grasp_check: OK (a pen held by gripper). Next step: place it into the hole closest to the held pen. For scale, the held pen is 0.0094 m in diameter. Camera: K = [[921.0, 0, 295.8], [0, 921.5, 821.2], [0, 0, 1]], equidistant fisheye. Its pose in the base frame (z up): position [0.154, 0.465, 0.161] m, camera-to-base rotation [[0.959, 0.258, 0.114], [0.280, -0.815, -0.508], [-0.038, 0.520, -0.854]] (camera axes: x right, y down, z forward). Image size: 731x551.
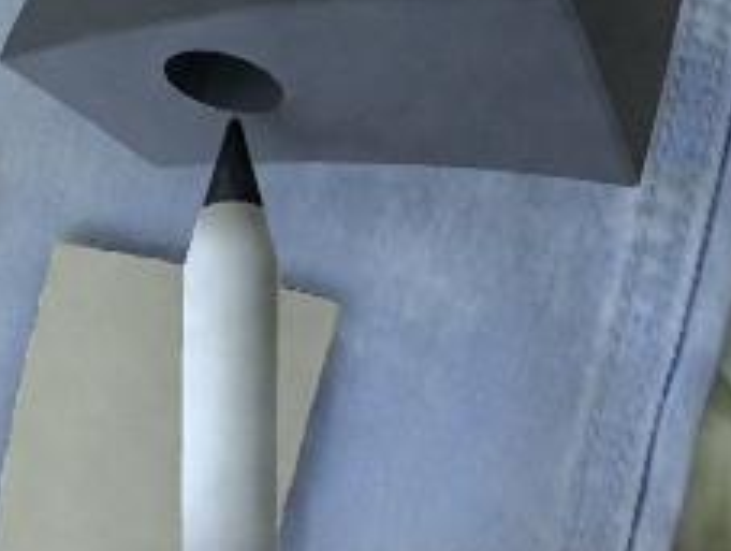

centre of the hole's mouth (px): [223, 82]
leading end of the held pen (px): [235, 115]
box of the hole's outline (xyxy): [163, 49, 283, 113]
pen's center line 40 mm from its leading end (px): [230, 472]
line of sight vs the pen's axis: 62 degrees
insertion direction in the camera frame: [0.28, -0.93, -0.24]
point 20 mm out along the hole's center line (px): [162, 246]
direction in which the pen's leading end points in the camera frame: [0.00, -0.96, -0.28]
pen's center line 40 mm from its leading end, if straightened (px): [119, 459]
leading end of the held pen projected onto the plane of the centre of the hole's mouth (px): [239, 103]
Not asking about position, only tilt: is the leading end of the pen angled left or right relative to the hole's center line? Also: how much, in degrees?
left, 16 degrees
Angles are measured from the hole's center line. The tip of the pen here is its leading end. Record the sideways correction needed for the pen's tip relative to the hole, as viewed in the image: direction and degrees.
Right, 16°
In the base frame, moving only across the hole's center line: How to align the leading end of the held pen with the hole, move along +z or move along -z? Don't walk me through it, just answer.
+z
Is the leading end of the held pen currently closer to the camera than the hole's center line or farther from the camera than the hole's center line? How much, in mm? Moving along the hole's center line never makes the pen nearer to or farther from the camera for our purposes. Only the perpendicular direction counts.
farther, 4 mm
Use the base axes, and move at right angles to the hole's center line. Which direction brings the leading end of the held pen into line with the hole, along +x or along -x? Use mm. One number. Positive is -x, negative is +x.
2
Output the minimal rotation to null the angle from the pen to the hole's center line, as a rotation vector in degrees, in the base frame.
[-1, -5, -15]
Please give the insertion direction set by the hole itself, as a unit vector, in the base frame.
[0.00, 0.96, -0.29]
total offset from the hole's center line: 4 mm
